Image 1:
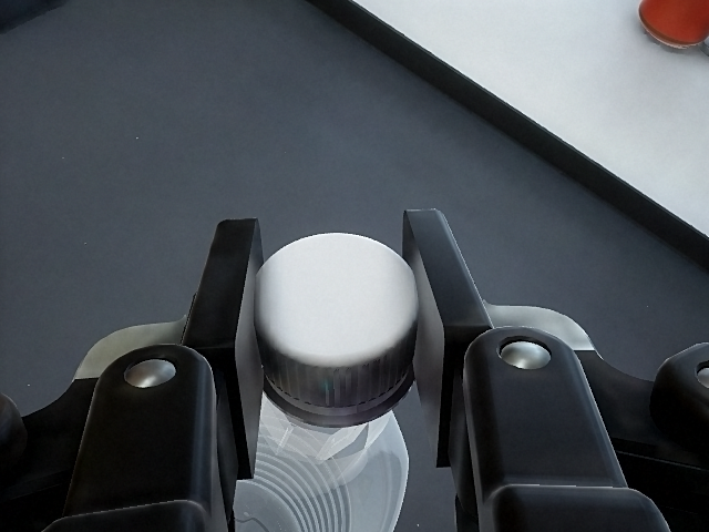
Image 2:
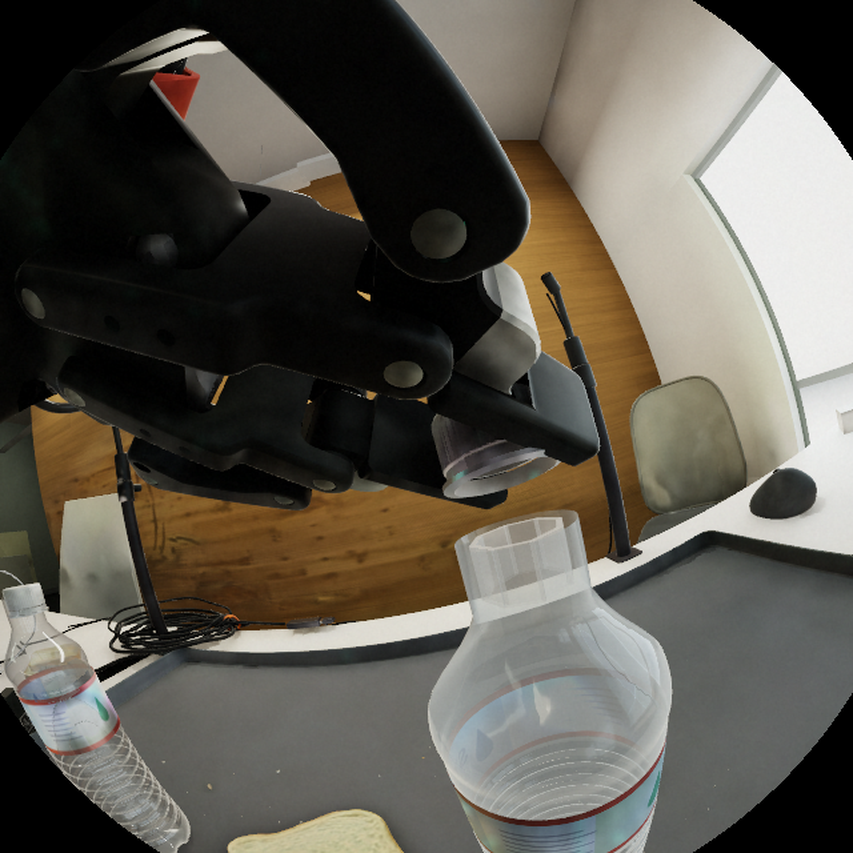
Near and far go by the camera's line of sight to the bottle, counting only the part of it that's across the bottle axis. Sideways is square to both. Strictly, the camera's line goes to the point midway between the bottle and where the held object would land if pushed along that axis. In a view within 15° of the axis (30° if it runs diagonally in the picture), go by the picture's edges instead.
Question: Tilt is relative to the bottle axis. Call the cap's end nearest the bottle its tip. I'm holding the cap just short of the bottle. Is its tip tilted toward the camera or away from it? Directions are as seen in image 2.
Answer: Toward the camera.

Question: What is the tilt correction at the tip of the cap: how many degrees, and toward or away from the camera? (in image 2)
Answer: 16° away from the camera

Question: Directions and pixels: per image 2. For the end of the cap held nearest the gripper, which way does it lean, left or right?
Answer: left

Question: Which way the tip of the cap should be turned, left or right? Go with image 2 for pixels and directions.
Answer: It should be turned to the left.

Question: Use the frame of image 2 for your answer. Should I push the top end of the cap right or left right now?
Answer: Right
